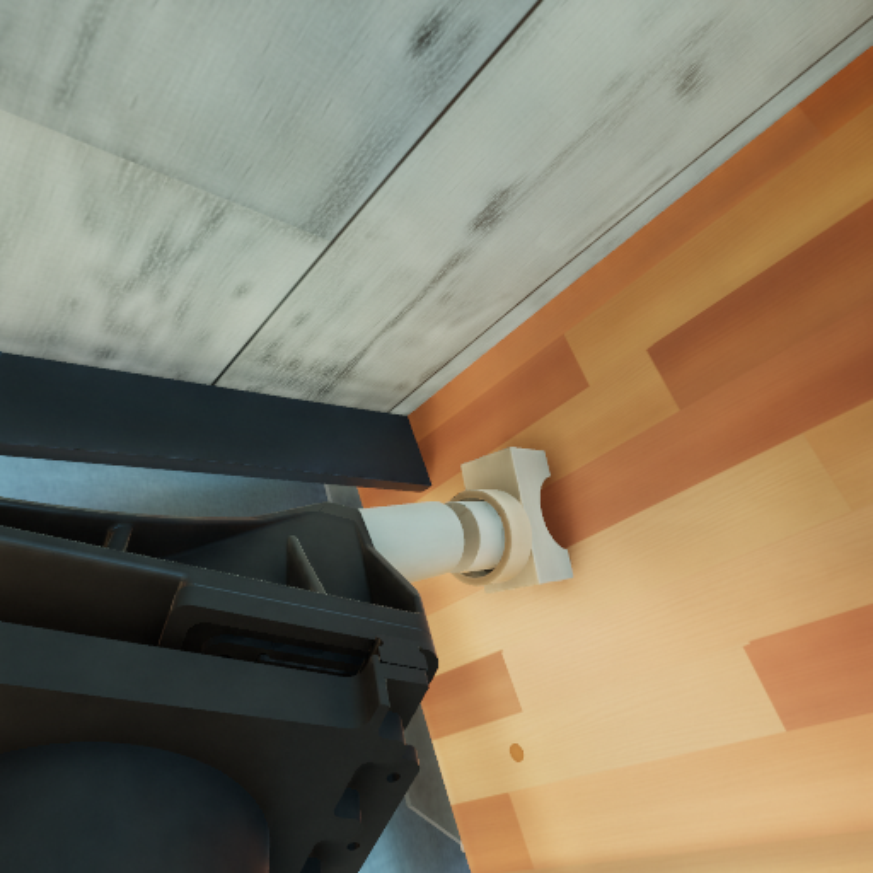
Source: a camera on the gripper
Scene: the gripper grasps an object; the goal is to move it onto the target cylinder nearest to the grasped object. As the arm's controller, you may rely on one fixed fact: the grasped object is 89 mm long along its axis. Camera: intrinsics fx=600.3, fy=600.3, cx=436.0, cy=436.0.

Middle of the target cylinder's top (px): (452, 537)
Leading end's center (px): (435, 537)
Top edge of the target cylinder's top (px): (449, 501)
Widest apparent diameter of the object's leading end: 74 px
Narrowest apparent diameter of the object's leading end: 55 px
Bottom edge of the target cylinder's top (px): (454, 573)
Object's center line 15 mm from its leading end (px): (409, 542)
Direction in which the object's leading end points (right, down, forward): [0.65, 0.01, 0.76]
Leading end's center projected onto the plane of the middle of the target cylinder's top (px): (451, 536)
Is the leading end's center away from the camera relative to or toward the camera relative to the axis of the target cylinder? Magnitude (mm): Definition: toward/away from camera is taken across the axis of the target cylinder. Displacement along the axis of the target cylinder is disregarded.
0.5 mm away
